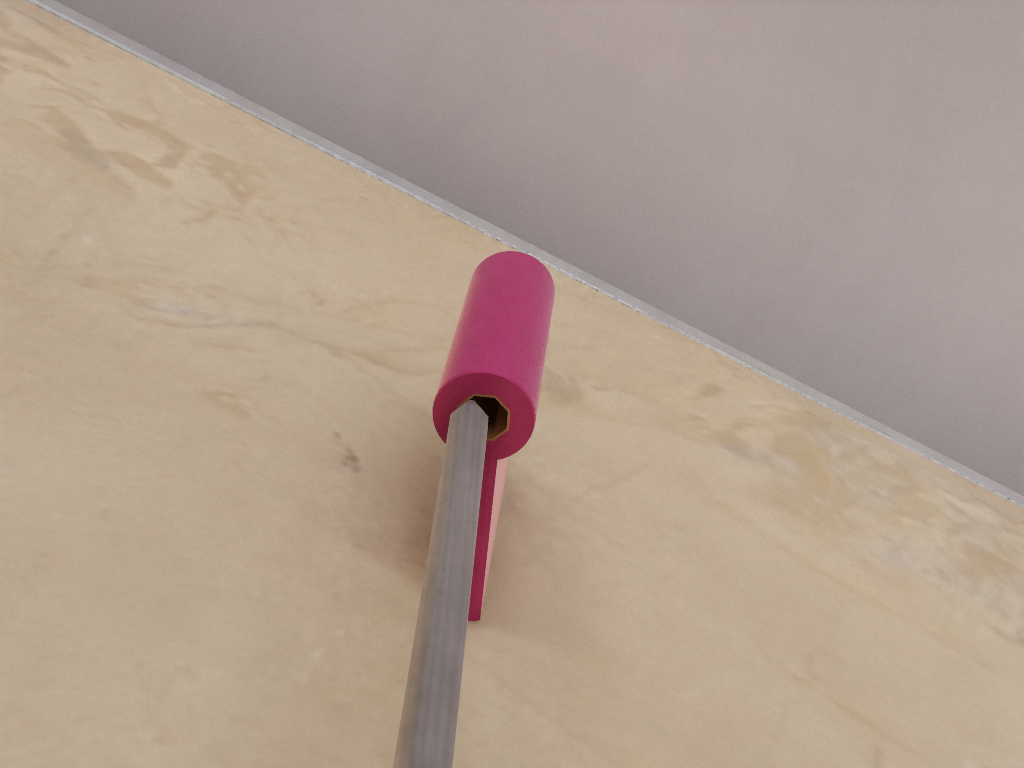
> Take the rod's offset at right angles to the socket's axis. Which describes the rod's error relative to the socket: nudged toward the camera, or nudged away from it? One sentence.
It's nudged toward the camera.

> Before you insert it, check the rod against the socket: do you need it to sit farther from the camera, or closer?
Farther

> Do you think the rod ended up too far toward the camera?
Yes

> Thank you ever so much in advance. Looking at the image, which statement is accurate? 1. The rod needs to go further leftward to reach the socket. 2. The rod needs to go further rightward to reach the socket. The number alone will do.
2

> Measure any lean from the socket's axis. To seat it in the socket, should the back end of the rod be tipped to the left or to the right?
left

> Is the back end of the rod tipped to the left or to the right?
right

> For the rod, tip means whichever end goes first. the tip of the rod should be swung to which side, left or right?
right

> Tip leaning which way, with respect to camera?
Away from the camera.

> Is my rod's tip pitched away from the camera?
Yes.
